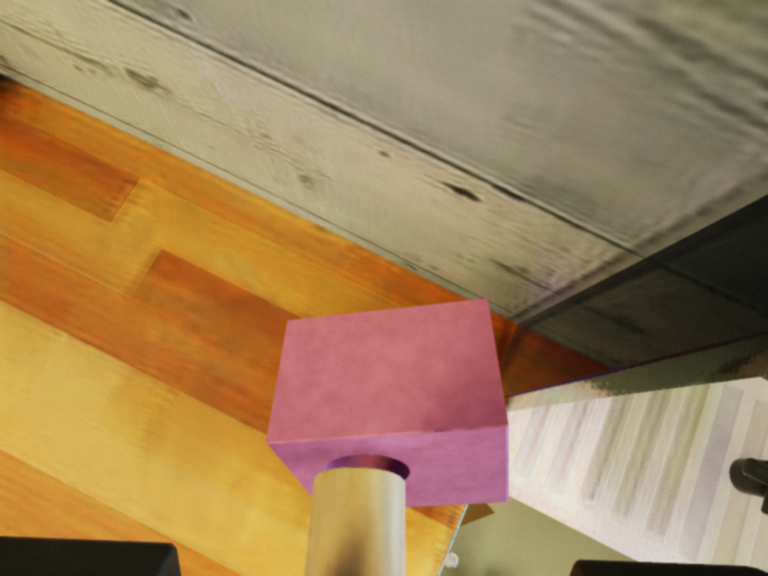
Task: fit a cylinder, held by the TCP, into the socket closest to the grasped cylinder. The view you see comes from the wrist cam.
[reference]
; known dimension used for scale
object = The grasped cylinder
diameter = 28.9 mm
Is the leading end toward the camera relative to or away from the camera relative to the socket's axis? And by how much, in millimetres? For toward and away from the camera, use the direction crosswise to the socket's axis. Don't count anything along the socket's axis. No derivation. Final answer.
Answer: toward, 18.1 mm
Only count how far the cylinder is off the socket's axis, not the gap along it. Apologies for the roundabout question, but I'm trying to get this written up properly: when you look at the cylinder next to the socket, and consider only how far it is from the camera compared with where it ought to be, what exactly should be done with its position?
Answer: Move it farther from the camera
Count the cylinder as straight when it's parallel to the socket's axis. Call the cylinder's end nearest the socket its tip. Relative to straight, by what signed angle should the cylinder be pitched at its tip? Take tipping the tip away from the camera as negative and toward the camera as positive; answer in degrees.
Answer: -5°
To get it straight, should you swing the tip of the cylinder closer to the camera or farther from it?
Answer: farther
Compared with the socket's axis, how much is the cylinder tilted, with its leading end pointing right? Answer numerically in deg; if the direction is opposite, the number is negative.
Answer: 0
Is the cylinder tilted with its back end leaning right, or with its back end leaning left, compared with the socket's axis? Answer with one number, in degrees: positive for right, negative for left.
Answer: 0
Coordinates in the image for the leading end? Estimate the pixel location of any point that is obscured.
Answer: [359, 479]
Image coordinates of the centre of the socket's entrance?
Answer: [367, 472]
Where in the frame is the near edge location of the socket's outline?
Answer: [368, 454]
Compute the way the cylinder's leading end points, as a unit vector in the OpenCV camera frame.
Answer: [0.02, -0.80, 0.59]
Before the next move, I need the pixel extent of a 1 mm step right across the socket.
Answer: 2.8
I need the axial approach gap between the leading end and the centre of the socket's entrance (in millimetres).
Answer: 9.7 mm
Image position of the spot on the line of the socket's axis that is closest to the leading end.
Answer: [366, 499]
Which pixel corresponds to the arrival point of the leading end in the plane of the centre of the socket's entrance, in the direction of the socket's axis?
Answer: [361, 450]
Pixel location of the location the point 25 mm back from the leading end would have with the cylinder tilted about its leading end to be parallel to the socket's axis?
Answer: [355, 568]
